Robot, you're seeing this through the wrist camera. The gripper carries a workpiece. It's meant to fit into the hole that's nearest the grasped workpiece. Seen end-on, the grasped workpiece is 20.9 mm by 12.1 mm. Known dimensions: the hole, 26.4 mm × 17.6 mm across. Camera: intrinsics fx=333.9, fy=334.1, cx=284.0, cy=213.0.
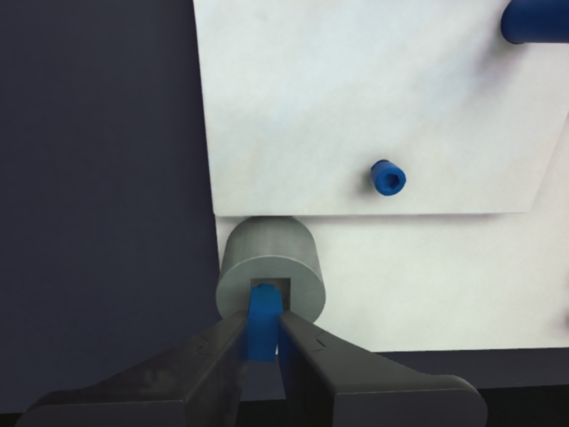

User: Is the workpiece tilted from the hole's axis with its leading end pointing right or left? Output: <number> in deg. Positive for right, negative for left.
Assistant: -1
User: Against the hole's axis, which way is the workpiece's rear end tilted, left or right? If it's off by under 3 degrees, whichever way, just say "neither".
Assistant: neither
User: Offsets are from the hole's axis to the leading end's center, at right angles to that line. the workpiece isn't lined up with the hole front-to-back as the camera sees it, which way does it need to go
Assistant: back, away from the camera
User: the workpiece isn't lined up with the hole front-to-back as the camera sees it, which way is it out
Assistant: forward, toward the camera
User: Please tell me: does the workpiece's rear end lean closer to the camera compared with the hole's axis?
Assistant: yes
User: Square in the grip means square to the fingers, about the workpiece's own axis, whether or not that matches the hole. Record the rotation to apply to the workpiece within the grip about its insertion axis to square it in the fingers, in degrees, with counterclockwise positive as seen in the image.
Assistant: +9°
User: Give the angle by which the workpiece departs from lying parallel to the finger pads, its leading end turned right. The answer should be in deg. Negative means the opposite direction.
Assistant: 0
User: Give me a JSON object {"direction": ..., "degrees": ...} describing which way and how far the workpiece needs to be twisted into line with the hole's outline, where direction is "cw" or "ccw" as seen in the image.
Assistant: {"direction": "ccw", "degrees": 10}
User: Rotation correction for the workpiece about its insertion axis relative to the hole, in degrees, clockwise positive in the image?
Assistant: -10
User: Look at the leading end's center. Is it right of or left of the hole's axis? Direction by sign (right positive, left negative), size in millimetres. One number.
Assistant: -3.7
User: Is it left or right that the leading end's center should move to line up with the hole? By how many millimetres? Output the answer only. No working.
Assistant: right, 3.7 mm
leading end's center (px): (262, 301)
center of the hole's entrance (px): (271, 301)
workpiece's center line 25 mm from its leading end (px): (262, 334)
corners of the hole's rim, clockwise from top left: (250, 278), (290, 277), (290, 322), (252, 322)
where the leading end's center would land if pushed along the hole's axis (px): (262, 296)
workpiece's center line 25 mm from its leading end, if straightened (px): (261, 348)
